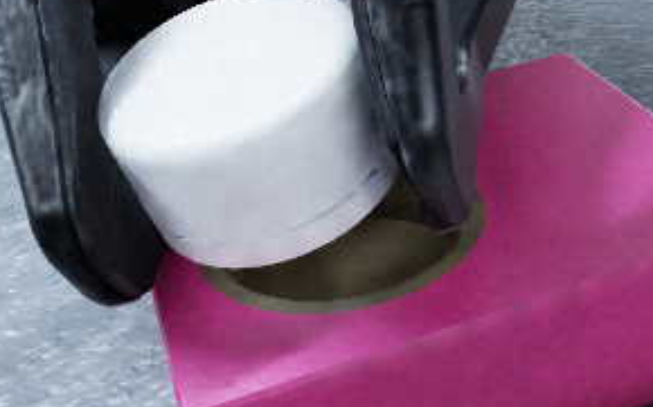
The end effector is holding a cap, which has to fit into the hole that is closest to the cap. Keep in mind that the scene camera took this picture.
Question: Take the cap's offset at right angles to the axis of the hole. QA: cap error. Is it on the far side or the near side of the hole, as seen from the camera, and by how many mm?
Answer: Near side, 2.9 mm
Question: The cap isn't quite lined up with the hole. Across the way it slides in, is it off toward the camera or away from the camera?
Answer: toward
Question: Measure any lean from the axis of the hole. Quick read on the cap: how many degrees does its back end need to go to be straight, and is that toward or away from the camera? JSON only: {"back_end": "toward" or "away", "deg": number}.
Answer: {"back_end": "away", "deg": 10.5}
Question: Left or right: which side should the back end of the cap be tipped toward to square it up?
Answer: Right
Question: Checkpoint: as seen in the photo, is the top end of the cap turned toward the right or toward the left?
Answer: left
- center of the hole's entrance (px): [341, 222]
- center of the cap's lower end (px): [280, 171]
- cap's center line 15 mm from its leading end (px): [231, 70]
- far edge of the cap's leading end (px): [265, 99]
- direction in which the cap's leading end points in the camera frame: [0.20, 0.70, 0.68]
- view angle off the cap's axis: 52.0°
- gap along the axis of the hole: 10.4 mm
